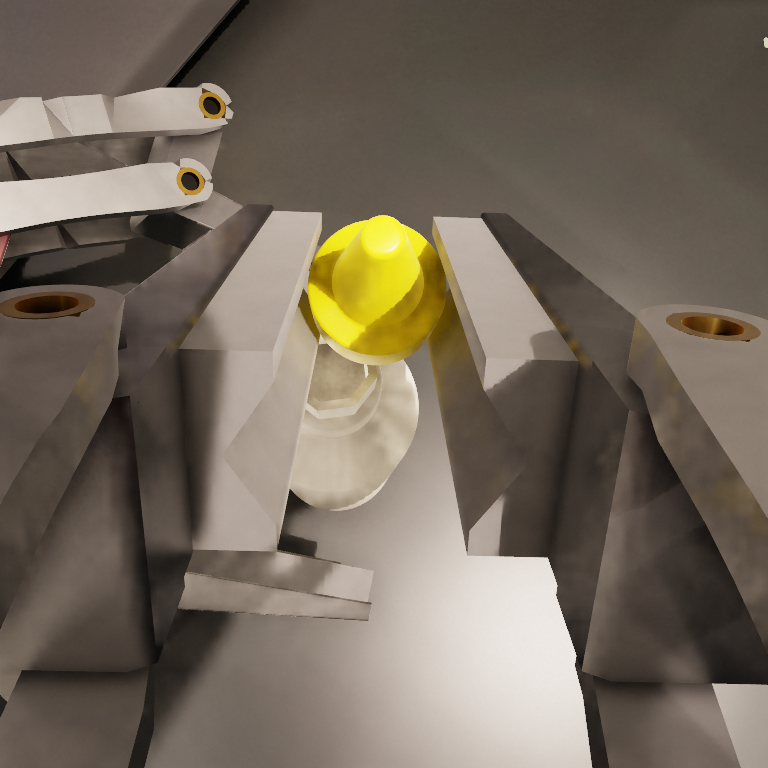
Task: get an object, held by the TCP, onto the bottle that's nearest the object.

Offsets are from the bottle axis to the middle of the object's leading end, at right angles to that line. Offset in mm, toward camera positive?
-9 mm
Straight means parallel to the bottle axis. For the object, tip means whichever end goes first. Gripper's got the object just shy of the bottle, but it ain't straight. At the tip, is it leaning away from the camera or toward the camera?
Away
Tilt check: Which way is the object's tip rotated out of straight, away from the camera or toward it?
The tip is rotated 5° away from the camera.
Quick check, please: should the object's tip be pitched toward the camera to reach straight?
Yes
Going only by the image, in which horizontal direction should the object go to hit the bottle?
Leftward
